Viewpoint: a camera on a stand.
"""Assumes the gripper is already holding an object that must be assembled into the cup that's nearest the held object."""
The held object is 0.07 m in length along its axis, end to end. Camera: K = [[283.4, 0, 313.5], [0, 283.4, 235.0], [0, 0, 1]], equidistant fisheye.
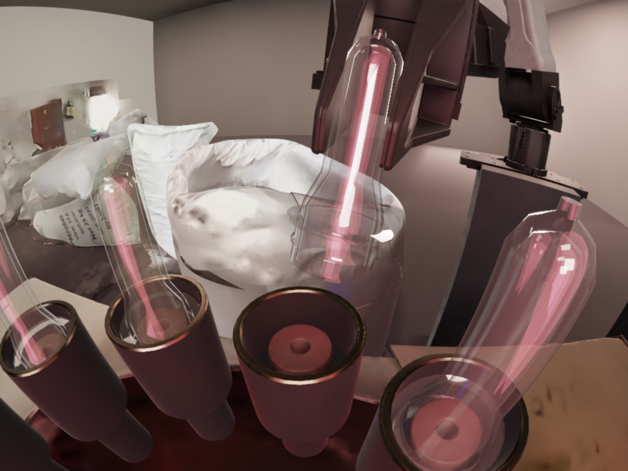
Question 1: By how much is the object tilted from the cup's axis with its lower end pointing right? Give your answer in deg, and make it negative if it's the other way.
-11

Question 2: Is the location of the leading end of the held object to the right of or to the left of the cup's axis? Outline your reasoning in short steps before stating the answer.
Lower end at [331, 262], cup at [299, 326]
Gap along the axis ≈ 12.7 mm
Pushed straight in, it lands at [329, 294]
Its miss has a component of 30.1 px right
Scale that way ≈ 3.23 px/mm
Offset = 30.1 / 3.23 = 9.3 mm
So: Right

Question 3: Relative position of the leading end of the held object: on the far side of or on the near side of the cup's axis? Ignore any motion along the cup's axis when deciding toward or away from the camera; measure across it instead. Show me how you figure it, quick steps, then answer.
Lower end at [331, 262], cup at [299, 326]
Gap along the axis ≈ 12.7 mm
Pushed straight in, it lands at [329, 294]
Its miss has a component of 32.1 px to the far side
Scale that way ≈ 2.18 px/mm
Offset = 32.1 / 2.18 = 14.7 mm
So: Far side

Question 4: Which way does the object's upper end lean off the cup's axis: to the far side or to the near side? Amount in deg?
Far side, 8°
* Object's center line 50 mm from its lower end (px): [368, 95]
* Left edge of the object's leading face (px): [290, 255]
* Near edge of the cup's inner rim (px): [295, 374]
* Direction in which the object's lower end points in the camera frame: [-0.19, 0.92, 0.33]
